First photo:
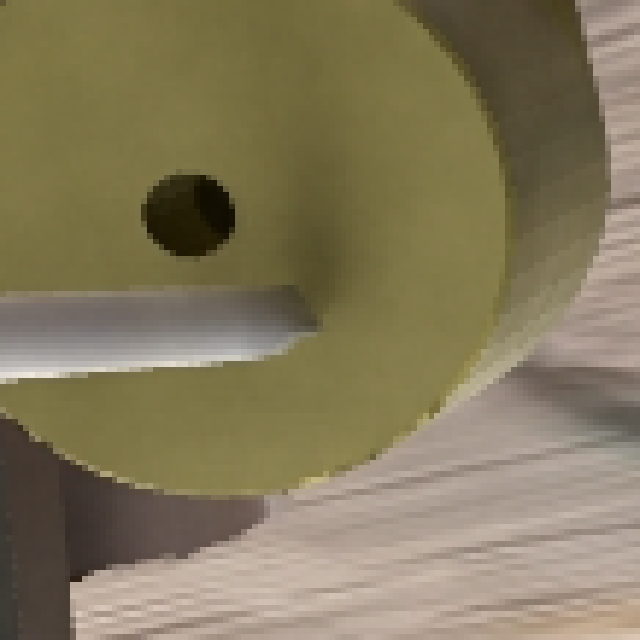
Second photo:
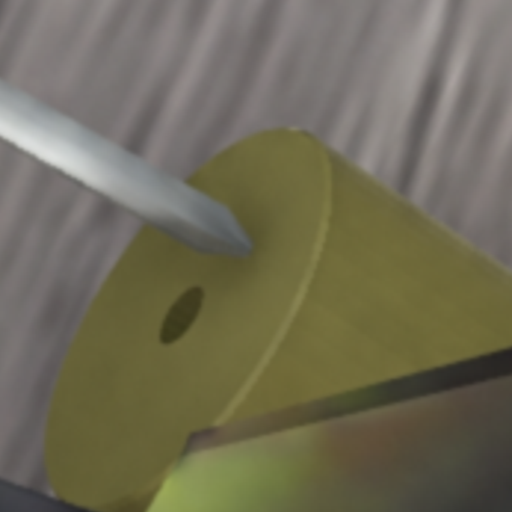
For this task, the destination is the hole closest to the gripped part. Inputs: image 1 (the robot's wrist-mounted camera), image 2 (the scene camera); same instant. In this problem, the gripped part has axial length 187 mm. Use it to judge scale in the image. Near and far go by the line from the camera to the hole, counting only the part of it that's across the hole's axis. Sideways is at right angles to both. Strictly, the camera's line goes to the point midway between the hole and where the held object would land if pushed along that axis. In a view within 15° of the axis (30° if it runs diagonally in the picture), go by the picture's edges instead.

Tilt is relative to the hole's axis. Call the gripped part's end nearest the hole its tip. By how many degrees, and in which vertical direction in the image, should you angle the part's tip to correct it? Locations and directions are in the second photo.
4° down

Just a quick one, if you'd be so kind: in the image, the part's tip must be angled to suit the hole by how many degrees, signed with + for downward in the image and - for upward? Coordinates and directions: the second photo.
+4°

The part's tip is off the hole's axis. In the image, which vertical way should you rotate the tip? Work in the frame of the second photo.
Down

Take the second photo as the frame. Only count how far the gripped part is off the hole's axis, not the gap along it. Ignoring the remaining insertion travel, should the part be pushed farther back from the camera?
Yes.

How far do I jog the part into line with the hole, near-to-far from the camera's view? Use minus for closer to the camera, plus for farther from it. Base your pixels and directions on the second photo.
+6.6 mm

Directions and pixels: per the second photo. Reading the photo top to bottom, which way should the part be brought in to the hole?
Toward the bottom

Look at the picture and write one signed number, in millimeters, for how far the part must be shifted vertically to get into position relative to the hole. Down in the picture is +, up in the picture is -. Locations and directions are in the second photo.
+8.4 mm

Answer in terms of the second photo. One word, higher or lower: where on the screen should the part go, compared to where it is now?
lower

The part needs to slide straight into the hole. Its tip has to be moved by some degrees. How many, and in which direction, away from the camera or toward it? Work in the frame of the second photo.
6 degrees, away from the camera.
